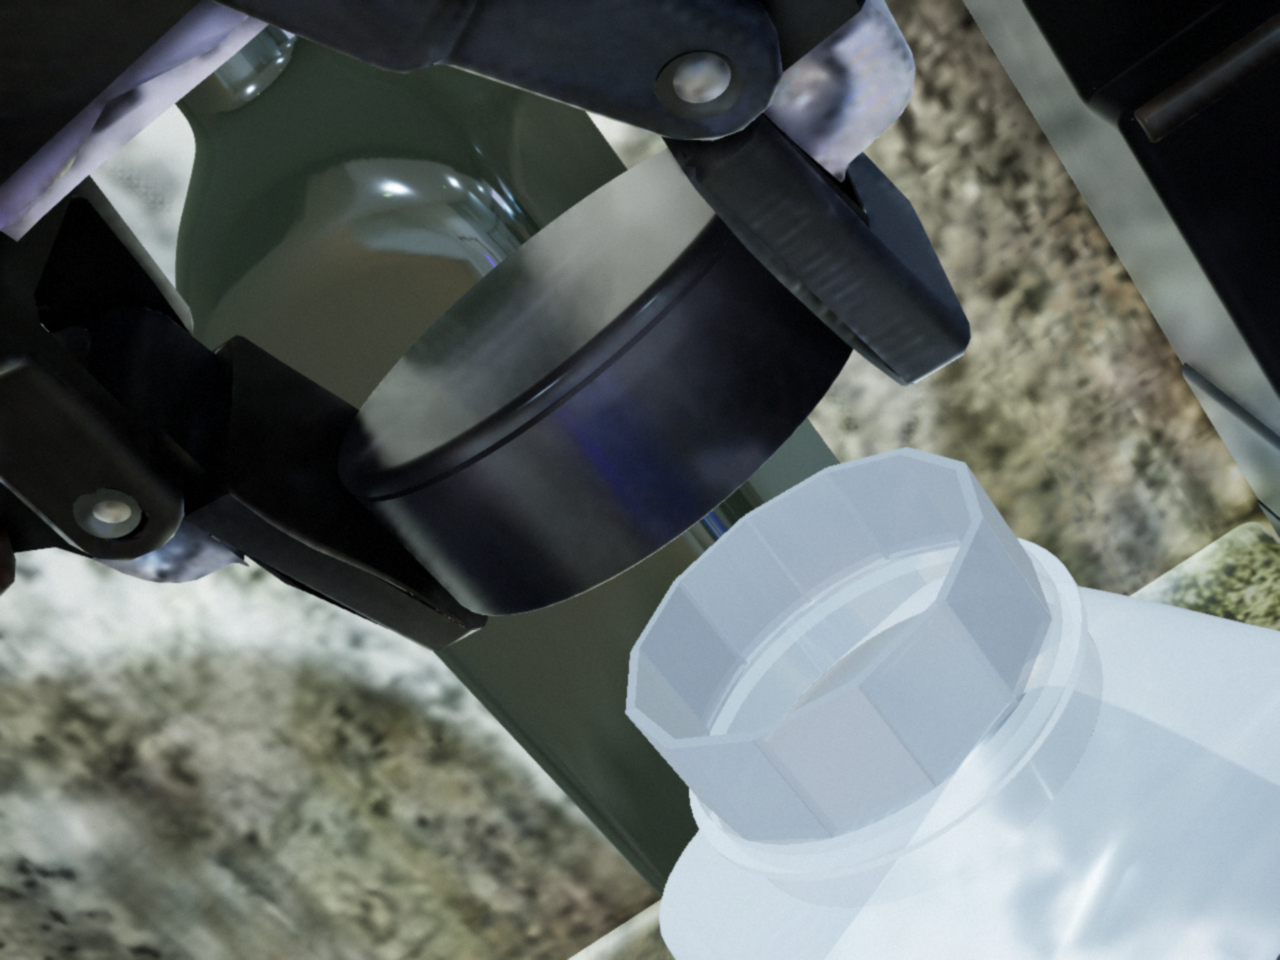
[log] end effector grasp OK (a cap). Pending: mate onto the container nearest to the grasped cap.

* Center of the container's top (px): (793, 588)
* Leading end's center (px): (651, 430)
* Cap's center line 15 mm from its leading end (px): (564, 323)
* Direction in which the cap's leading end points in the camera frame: [0.60, 0.72, 0.35]

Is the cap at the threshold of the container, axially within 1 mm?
No
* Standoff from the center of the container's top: 29.4 mm
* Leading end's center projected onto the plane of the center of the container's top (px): (802, 623)

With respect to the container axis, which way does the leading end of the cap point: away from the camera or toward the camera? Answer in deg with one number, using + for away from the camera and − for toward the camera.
-1

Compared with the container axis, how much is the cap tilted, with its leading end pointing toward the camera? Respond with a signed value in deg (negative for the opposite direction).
+1

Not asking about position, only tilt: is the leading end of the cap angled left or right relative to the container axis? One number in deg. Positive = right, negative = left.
+1

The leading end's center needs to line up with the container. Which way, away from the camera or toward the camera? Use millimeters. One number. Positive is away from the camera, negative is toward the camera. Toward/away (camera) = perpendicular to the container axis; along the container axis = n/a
+7.7

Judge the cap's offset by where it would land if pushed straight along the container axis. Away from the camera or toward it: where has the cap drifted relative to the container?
Toward it
